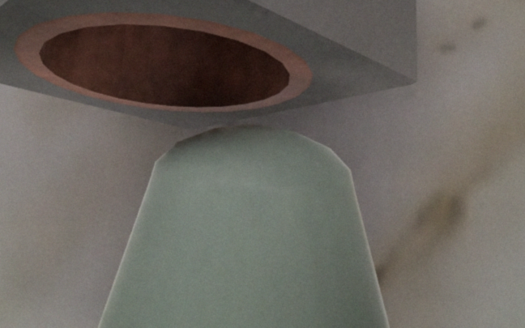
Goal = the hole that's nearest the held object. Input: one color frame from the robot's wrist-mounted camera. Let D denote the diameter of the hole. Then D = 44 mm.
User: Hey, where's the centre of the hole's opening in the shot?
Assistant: (168, 74)
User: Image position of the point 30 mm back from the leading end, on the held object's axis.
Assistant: (246, 294)
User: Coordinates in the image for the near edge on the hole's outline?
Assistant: (159, 25)
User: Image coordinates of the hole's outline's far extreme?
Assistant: (173, 106)
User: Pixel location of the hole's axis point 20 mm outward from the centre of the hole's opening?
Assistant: (158, 184)
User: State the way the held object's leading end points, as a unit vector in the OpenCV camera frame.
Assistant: [0.06, -1.00, 0.04]
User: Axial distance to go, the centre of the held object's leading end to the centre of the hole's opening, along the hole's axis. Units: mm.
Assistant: 8.5 mm
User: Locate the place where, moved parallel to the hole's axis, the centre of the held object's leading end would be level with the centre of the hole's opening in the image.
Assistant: (258, 79)
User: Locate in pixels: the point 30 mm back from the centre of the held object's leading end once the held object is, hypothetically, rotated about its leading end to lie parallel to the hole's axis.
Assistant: (247, 300)
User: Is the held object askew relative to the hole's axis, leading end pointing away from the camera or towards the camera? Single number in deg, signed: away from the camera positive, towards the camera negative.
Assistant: -10
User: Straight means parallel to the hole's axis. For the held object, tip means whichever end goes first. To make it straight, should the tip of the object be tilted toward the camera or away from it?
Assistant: The tip should be tilted 10° away from the camera.
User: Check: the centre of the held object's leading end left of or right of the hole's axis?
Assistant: Right
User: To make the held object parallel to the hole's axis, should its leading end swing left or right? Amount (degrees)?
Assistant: Right, 1°
